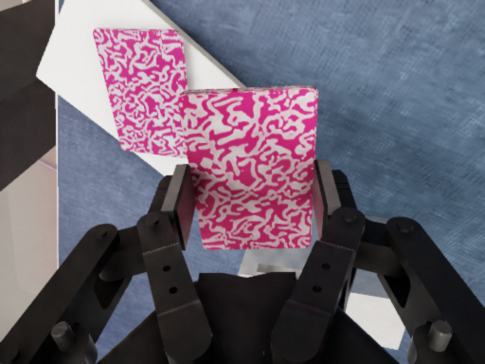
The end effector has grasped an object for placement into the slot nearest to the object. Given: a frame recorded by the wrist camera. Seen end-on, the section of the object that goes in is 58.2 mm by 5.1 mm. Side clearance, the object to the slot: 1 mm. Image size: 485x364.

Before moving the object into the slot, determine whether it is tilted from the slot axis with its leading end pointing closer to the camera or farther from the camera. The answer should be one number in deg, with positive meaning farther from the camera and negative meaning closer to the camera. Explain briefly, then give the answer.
If it were straight, the object would be seen about 43° from end-on
It's seen about 47° from end-on
Its tail end leans 47 - 43 = 4° farther from the camera, so its leading end points closer to the camera
Final answer: -4
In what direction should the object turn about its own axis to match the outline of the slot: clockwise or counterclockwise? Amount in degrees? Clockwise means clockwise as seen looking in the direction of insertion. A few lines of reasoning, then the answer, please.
Across its leading end, its midline runs from (205, 247) to (308, 246)
Matched to the slot, that would run from (207, 240) to (308, 254)
So it's rolled about 12° counterclockwise
Final answer: clockwise, 12°
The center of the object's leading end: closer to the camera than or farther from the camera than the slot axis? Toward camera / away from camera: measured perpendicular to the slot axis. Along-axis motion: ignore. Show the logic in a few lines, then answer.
Leading end at (256, 247), slot at (302, 274)
Gap along the axis ≈ 43.7 mm
Pushed straight in, it lands at (259, 296)
Its miss has a component of 22.9 px closer to the camera
Scale that way ≈ 1.32 px/mm
Offset = 22.9 / 1.32 = 17.3 mm
Final answer: closer
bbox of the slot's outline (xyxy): [256, 263, 351, 287]
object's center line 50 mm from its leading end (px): (251, 168)
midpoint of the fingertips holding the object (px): (252, 180)
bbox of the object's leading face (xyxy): [205, 243, 309, 250]
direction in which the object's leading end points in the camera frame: [0.07, 0.83, 0.55]
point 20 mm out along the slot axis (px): (304, 253)
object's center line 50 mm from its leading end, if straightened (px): (252, 171)
